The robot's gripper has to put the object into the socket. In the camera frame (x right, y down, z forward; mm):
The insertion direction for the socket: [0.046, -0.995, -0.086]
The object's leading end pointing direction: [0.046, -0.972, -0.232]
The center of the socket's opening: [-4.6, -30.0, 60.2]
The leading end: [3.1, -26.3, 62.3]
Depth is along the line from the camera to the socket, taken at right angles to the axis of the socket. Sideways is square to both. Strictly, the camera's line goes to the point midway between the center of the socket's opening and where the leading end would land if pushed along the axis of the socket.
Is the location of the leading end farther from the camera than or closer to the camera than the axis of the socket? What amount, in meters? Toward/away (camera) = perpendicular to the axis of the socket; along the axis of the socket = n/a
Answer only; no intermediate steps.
Farther, 0.002 m
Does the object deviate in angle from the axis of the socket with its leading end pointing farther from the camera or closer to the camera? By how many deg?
Closer, 8.5 degrees
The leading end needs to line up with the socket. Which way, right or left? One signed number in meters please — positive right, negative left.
-0.008
